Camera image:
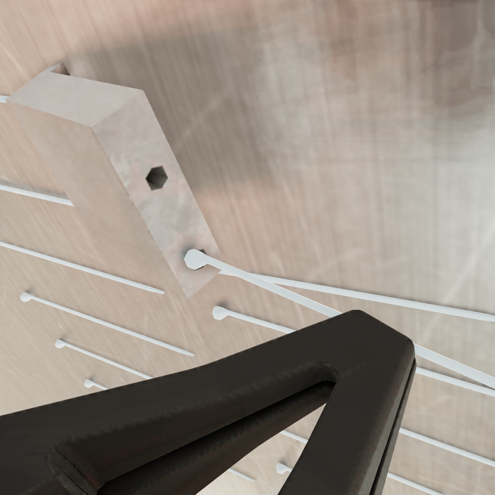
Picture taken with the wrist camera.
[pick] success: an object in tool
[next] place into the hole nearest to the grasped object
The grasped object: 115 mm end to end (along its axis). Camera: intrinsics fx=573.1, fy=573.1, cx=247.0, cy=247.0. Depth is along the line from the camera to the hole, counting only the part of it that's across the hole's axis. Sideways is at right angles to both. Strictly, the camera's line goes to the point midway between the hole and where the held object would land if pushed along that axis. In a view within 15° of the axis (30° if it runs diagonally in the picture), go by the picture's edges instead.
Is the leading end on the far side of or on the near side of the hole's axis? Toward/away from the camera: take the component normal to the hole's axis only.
near side

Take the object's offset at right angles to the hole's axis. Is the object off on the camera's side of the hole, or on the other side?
the camera's side

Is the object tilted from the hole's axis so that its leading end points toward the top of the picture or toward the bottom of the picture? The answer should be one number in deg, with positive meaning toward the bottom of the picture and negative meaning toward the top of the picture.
3

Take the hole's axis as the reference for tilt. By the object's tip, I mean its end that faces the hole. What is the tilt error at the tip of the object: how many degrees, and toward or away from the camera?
7° toward the camera

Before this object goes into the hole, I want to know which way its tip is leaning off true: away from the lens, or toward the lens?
Toward the lens
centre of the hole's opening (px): [198, 259]
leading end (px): [187, 256]
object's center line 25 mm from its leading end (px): [263, 289]
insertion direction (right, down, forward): [-0.65, -0.29, 0.70]
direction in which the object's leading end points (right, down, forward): [-0.74, -0.29, 0.60]
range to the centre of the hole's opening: 14.8 cm
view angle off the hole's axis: 42°
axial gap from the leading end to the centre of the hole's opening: 0.6 mm
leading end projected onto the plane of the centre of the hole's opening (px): [186, 255]
